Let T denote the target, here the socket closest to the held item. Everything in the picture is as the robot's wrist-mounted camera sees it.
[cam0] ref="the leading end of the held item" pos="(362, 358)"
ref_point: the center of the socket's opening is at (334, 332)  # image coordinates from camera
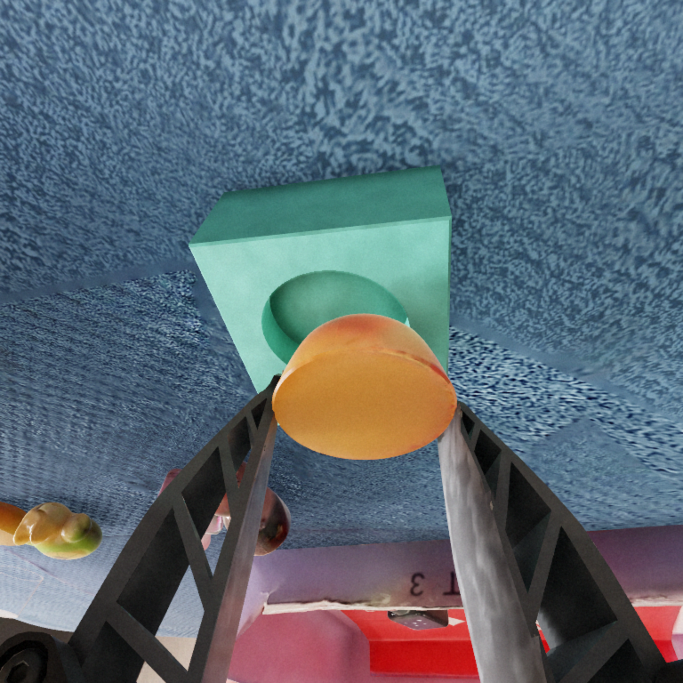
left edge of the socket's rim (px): (261, 325)
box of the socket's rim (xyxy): [261, 270, 409, 381]
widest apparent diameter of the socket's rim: 149 px
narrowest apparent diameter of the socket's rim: 109 px
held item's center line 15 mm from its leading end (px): (363, 407)
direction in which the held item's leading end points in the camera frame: [0.02, -0.70, 0.72]
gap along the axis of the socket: 7.4 mm
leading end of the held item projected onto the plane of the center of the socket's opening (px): (364, 337)
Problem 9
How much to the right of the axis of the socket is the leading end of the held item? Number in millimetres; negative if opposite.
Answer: 7.7
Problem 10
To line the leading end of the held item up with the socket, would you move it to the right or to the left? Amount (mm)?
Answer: left, 7.7 mm
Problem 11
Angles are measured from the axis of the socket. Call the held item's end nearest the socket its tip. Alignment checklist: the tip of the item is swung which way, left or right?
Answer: left
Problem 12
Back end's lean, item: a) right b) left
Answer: a
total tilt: 4 degrees
